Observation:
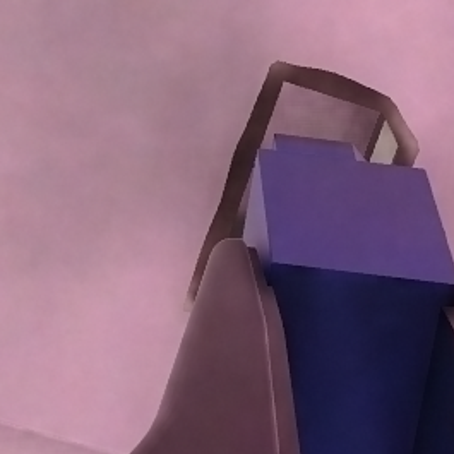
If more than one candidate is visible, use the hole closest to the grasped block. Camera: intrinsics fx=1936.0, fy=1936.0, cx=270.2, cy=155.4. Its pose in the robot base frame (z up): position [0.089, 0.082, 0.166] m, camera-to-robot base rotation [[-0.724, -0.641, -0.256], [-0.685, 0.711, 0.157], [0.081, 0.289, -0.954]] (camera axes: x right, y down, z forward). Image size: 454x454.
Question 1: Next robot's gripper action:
Swing the grasped block's rear end 3° to the right and 6° nearer to the camera, pivoting on its leading end. Roll it 11° clockwise, as seen from its rear end. Move the grasped block 2 mm further from the camera. Then slide it straight in.
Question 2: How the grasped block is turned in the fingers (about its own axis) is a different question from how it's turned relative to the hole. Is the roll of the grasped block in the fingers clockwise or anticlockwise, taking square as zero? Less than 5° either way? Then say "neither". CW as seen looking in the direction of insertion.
neither
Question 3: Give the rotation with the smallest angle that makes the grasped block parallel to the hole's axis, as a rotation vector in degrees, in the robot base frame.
[6, 3, 0]
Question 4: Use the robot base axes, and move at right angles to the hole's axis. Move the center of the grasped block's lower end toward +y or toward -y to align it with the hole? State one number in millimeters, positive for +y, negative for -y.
0
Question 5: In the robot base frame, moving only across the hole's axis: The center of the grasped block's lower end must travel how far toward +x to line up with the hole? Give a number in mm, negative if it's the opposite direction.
-2
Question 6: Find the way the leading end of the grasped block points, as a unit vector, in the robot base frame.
[0.06, -0.10, -0.99]
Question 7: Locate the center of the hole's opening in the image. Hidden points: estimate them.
(306, 210)
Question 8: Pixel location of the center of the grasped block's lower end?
(308, 240)
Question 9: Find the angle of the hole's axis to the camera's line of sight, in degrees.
19
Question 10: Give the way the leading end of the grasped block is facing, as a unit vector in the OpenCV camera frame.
[-0.05, -0.40, 0.92]
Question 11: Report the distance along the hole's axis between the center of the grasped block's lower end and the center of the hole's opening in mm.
12 mm
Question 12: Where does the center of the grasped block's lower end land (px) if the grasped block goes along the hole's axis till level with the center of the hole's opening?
(294, 192)
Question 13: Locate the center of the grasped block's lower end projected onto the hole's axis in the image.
(322, 259)
